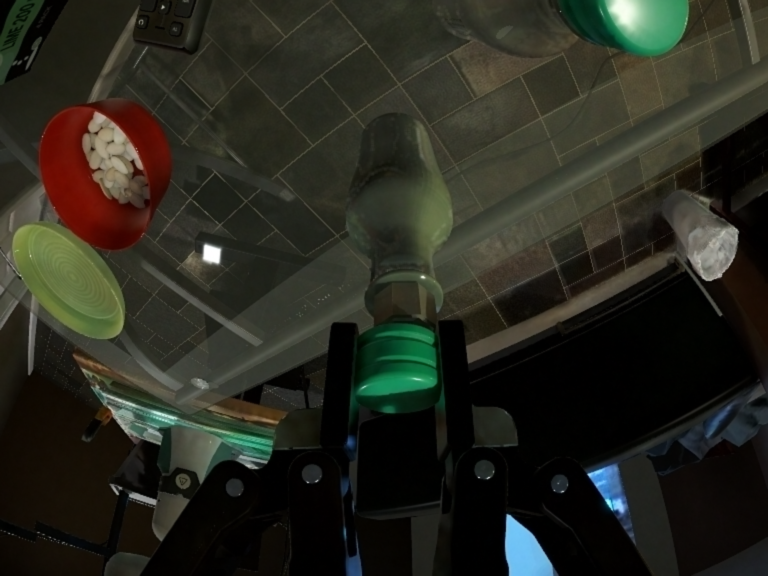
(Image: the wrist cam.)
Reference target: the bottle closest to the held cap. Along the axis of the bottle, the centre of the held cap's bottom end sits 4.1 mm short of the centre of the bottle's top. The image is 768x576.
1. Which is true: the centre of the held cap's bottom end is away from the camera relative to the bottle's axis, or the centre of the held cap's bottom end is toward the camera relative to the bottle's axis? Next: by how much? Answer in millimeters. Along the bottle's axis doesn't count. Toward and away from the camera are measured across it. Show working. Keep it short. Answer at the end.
Leading end at (397,347), bottle at (405,335)
Gap along the axis ≈ 4.1 mm
Pushed straight on, it lands at (397,336)
Its miss has a component of 0.5 px away from the camera
Scale that way ≈ 2.02 px/mm
Offset = 0.5 / 2.02 = 0.2 mm
Final answer: away, 0.2 mm

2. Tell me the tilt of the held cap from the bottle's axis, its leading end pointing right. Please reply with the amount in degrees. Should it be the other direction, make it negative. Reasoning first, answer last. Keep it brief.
Leading end at (397,347)
10 mm back along its center line: (398,377)
If it were straight, that would be at (398,375)
The difference has a component of 0.3 px left
At about 3.55 px/mm, that's 0.3 / 3.55 = 0.1 mm
Its back end leans asin(0.1 / 10) = 1° that way, so its leading end points right
Final answer: 1

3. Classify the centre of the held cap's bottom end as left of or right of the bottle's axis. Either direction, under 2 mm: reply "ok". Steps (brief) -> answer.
Leading end at (397,347), bottle at (405,335)
Gap along the axis ≈ 4.1 mm
Pushed straight on, it lands at (397,336)
Its miss has a component of 8.2 px left
Scale that way ≈ 3.28 px/mm
Offset = 8.2 / 3.28 = 2.5 mm
Final answer: left

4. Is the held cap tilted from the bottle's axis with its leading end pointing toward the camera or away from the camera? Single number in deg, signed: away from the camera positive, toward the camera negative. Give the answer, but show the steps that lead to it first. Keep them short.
If it were straight, the held cap would be seen about 54° from end-on
It's seen about 58° from end-on
Its back end leans 58 - 54 = 4° away from the camera, so its leading end points toward the camera
Final answer: -4
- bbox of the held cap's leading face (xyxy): [354, 322, 441, 367]
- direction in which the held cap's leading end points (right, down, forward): [0.01, -0.75, 0.66]
